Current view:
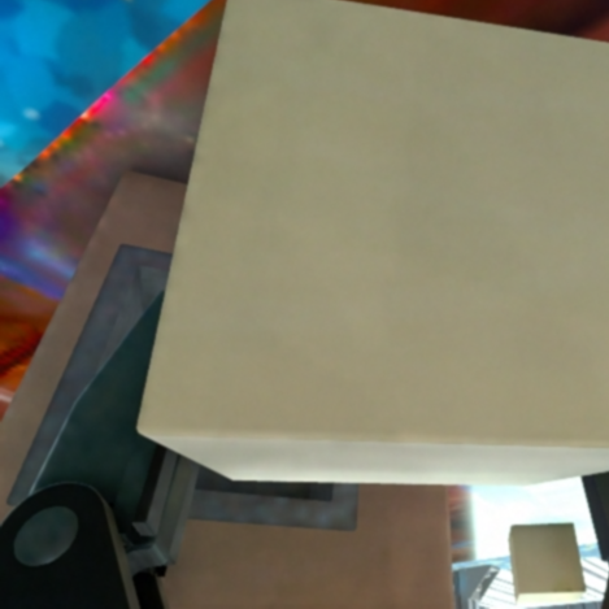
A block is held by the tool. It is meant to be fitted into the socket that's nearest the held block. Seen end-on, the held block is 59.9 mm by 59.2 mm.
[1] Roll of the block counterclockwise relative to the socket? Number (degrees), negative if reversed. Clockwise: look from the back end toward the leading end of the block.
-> 2.5

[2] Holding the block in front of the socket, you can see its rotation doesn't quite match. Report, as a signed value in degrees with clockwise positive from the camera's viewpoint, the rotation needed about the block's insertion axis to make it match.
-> +2.5 degrees

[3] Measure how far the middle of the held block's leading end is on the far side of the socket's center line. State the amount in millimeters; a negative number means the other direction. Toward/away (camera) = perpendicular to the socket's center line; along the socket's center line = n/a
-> 0.0

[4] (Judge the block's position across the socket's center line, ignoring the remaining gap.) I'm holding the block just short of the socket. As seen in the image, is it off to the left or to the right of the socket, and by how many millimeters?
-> To the right, 33.4 mm

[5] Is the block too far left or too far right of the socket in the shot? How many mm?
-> Right, 33.4 mm

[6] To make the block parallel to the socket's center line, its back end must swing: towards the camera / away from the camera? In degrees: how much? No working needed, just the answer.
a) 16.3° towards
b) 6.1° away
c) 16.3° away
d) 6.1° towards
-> c

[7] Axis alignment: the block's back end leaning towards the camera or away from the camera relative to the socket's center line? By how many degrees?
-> 16.3° towards

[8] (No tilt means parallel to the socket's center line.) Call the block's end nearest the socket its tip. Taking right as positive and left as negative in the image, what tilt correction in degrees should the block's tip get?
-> -6.7°

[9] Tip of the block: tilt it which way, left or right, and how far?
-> 6.7° to the left
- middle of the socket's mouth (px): [228, 375]
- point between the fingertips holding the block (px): [402, 306]
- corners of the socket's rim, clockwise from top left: [138, 264], [347, 305], [332, 502], [53, 476]
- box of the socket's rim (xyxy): [53, 264, 347, 502]
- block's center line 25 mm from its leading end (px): [406, 300]
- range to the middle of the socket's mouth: 15.1 cm
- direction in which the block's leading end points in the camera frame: [-0.17, 0.38, 0.91]
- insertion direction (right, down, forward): [-0.34, 0.58, 0.74]
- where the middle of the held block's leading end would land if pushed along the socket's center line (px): [347, 413]
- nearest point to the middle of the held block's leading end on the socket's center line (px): [242, 291]
